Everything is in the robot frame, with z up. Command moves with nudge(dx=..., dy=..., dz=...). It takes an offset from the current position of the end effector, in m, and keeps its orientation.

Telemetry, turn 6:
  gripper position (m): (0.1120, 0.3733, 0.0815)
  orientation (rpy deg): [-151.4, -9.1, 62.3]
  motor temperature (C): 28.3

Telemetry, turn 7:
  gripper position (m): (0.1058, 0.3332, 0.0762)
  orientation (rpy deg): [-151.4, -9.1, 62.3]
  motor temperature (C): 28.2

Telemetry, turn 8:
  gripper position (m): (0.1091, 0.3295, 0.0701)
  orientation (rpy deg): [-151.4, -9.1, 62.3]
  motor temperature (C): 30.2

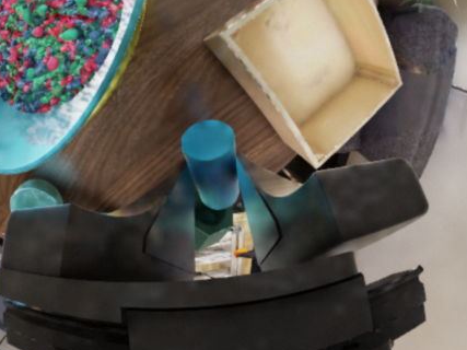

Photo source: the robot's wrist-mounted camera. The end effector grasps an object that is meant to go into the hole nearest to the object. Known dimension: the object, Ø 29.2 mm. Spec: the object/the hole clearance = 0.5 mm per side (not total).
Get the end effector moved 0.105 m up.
nudge(dx=0.0000, dy=0.0000, dz=0.1050)

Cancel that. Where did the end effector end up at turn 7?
(0.1058, 0.3332, 0.0762)
